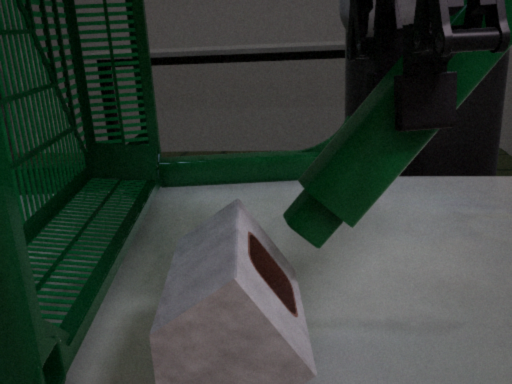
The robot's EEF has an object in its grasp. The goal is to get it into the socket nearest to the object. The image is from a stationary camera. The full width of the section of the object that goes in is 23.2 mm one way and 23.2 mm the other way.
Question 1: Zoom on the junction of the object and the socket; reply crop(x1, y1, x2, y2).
crop(190, 90, 450, 350)
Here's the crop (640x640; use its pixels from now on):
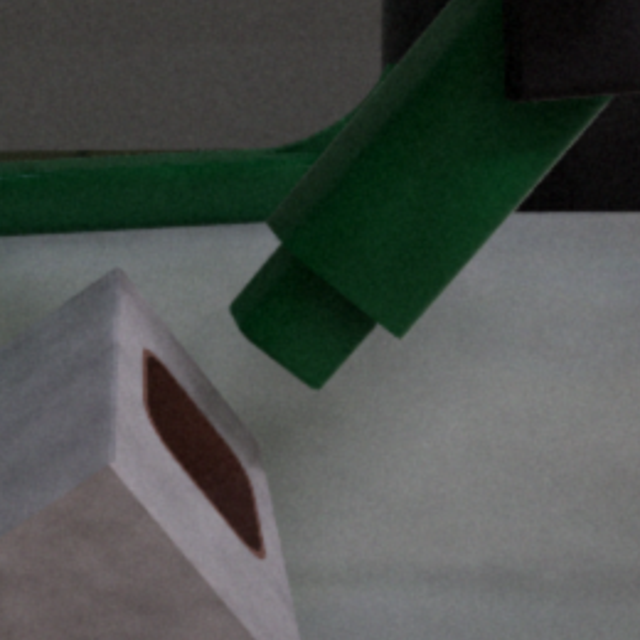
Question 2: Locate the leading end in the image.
(271, 350)
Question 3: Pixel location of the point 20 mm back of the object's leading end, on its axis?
(357, 248)
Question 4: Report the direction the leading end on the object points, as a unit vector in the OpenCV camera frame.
[-0.63, 0.77, 0.13]
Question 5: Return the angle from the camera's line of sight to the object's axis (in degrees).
82
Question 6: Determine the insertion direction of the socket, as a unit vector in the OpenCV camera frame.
[-0.81, 0.56, 0.17]
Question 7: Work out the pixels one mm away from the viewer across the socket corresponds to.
1.7
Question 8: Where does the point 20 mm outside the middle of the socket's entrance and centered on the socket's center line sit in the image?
(321, 371)
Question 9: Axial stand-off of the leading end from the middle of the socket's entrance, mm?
13.6 mm
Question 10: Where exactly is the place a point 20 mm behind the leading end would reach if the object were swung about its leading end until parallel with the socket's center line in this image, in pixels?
(382, 275)
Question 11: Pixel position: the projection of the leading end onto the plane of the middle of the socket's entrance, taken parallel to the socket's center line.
(198, 399)
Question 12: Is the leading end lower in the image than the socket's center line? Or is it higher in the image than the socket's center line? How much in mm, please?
6.4 mm higher
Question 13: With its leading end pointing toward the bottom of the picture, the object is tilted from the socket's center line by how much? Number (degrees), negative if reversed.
16
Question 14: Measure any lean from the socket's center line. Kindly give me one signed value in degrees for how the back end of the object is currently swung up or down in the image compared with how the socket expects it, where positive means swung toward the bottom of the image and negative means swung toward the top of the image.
-16°
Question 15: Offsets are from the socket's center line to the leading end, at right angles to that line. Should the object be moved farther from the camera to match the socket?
No
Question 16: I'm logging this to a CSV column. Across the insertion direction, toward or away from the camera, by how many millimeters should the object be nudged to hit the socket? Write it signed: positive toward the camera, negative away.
16.1
